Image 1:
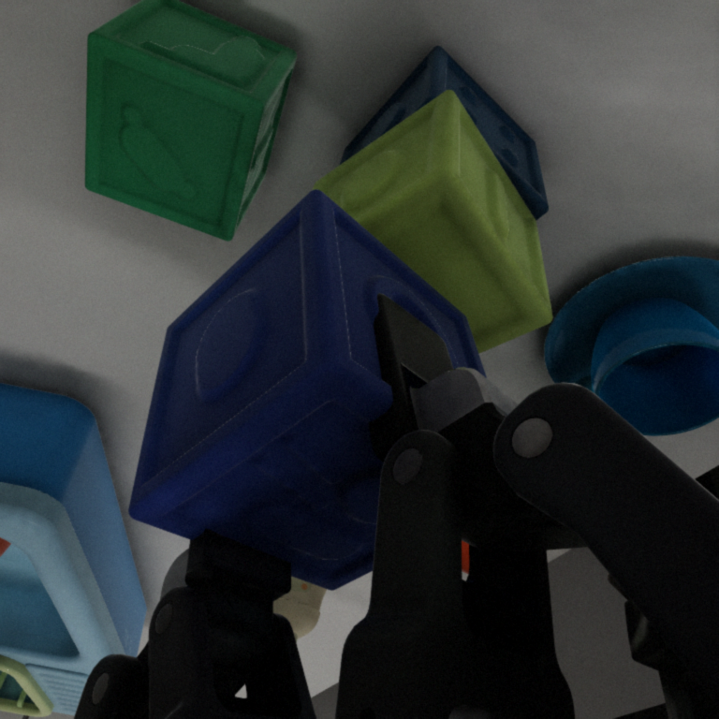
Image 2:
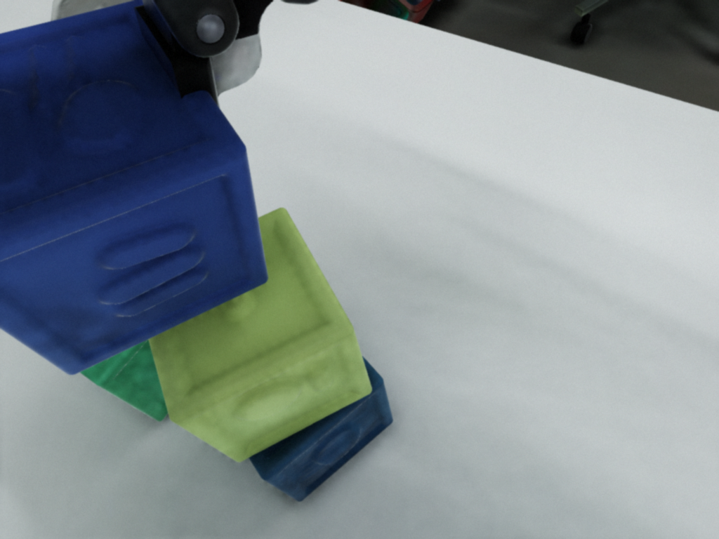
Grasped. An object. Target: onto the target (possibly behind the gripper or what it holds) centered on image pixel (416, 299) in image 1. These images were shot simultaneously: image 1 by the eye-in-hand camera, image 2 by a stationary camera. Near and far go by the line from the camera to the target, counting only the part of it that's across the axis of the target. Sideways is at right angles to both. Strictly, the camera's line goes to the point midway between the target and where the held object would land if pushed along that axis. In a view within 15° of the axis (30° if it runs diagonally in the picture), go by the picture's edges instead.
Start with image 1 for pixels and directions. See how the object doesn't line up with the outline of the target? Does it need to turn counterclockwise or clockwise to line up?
clockwise

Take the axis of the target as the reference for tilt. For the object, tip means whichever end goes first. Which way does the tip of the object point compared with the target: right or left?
Left

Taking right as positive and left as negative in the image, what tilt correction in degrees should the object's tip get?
11.5°

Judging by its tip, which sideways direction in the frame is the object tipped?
Left

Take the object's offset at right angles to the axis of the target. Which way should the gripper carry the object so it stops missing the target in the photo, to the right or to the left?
It should carry it to the right.
